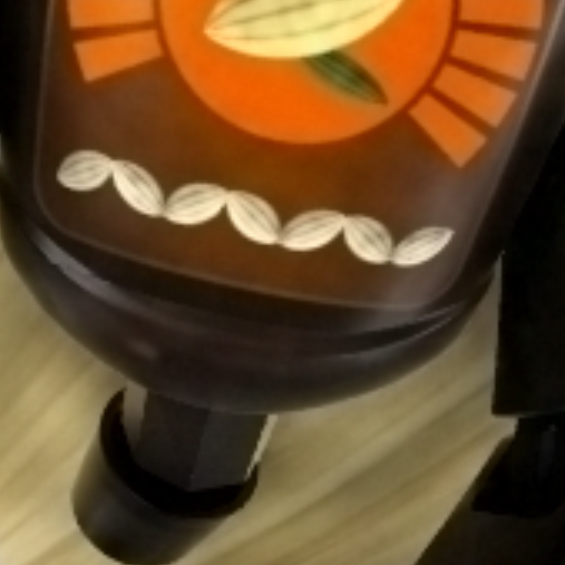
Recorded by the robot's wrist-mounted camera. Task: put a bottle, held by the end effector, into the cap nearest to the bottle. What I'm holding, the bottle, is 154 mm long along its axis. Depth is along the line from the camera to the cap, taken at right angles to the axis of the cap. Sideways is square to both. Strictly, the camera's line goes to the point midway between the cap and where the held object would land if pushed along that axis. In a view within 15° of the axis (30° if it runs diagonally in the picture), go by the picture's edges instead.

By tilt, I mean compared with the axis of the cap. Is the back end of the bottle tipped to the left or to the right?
left
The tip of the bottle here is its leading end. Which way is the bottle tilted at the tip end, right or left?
Right
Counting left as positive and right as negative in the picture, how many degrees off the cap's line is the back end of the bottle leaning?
14°
